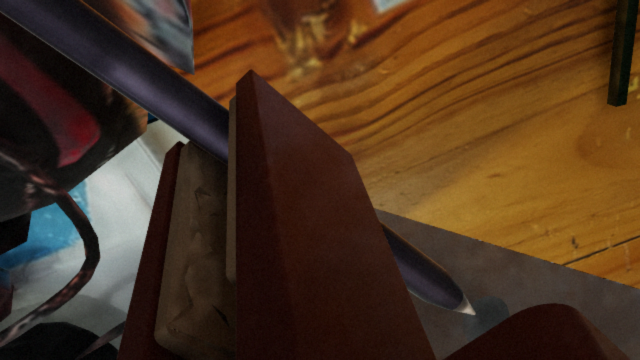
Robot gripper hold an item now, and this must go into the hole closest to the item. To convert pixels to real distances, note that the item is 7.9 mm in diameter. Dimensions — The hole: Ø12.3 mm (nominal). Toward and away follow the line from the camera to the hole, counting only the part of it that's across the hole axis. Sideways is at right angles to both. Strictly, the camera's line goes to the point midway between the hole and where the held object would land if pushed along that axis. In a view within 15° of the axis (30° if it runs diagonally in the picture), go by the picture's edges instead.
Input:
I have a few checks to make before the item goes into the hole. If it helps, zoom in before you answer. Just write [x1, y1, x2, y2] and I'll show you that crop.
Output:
[390, 170, 580, 360]
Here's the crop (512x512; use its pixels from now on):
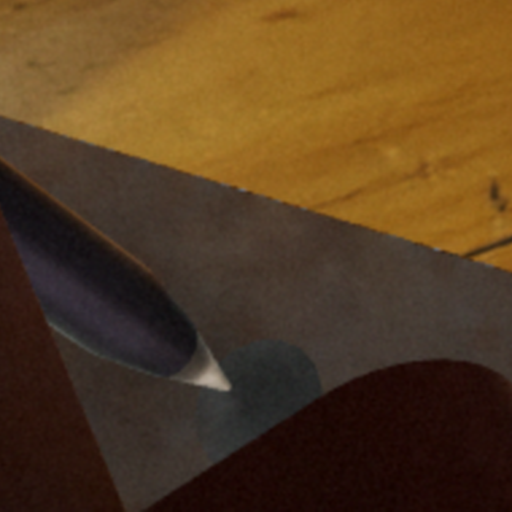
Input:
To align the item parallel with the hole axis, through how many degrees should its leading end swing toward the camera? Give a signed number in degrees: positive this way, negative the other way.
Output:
4
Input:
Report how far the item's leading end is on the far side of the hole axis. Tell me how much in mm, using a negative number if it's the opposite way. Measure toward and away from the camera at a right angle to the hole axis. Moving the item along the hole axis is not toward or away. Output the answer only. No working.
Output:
-1.8
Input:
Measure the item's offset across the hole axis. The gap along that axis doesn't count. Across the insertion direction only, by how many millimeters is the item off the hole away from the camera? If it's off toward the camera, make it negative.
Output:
-1.8 mm
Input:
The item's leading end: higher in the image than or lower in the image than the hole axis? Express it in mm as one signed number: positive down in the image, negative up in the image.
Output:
0.4
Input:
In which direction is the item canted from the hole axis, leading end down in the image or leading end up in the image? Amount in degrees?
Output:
up, 2 degrees
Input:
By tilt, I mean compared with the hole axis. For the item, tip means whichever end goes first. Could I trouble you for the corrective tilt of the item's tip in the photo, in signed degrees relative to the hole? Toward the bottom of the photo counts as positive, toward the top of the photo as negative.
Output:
+2°
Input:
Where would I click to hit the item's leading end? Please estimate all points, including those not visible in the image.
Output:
[226, 386]
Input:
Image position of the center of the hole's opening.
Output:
[256, 404]
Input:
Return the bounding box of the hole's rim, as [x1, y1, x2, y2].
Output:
[195, 339, 320, 472]
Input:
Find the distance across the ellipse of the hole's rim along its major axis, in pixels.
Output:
141 px
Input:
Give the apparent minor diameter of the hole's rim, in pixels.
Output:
115 px
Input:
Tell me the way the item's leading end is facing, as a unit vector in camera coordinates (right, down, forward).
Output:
[0.68, 0.50, 0.54]
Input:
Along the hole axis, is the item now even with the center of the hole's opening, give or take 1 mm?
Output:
no
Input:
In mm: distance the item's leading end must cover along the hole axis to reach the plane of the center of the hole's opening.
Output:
6.3 mm
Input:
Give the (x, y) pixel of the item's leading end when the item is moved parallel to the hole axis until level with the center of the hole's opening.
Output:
[266, 419]
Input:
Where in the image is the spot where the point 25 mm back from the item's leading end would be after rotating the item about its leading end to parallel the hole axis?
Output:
[46, 241]
